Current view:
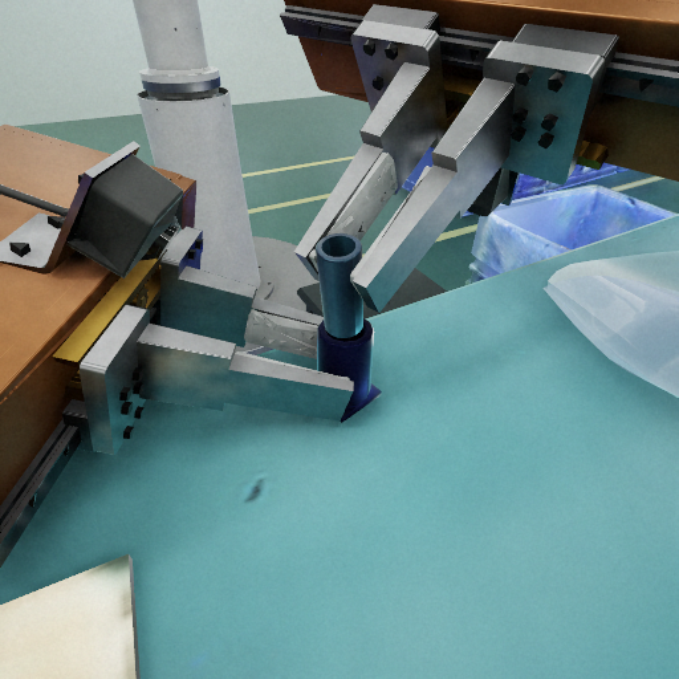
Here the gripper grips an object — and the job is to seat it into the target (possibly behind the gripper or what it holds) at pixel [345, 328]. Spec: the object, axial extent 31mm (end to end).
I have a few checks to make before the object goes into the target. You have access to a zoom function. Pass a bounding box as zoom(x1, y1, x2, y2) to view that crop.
zoom(220, 180, 430, 390)
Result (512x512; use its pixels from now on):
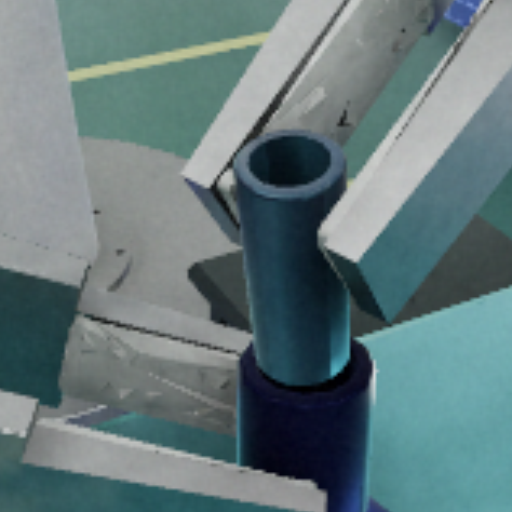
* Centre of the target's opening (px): (306, 360)
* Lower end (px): (303, 352)
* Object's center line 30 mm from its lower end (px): (290, 168)
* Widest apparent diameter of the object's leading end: 95 px
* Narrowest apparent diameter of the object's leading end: 70 px
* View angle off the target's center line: 52 degrees
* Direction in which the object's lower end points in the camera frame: [0.06, 0.65, 0.76]
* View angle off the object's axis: 42 degrees
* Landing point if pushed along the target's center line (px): (302, 378)
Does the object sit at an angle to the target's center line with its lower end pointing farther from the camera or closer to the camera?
Farther
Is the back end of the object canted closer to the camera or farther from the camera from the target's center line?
Closer
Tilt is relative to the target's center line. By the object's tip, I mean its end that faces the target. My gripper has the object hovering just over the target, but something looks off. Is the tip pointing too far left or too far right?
Too far right.
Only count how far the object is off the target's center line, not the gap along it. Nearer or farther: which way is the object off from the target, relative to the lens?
Nearer
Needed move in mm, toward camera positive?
-3.8 mm
